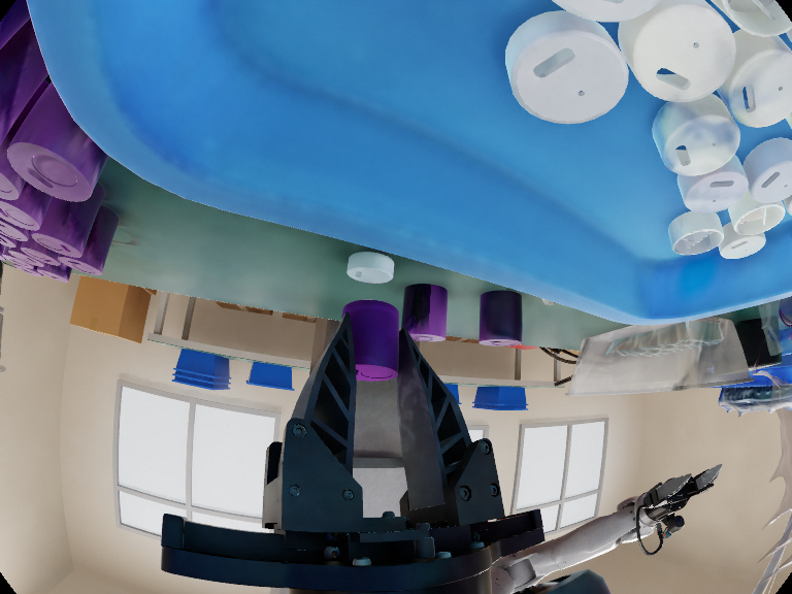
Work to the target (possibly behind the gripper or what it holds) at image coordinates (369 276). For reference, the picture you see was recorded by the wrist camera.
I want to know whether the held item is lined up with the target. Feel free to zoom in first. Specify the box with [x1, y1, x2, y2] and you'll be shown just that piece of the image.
[290, 240, 450, 400]
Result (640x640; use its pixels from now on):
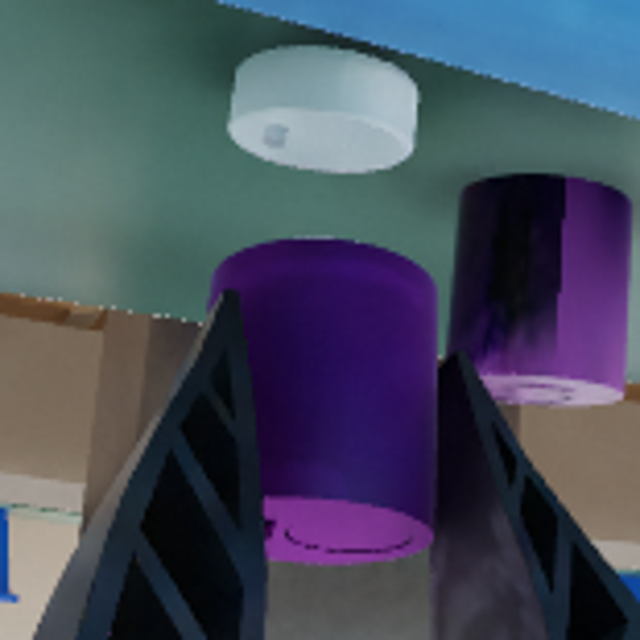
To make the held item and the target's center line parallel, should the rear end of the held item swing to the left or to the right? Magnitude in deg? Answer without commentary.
2° left
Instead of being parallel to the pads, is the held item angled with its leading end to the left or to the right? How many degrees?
1° left
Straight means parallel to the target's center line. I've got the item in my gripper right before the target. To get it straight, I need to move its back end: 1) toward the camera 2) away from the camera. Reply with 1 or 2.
2
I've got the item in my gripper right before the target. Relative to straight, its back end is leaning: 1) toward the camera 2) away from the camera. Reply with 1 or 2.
1
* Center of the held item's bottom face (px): [324, 290]
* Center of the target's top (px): [320, 143]
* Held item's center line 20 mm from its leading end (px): [315, 448]
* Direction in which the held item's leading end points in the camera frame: [0.02, -0.88, 0.48]
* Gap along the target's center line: 18.4 mm
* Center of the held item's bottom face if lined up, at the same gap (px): [304, 288]
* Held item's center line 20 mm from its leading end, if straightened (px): [307, 456]
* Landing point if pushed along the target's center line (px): [339, 145]
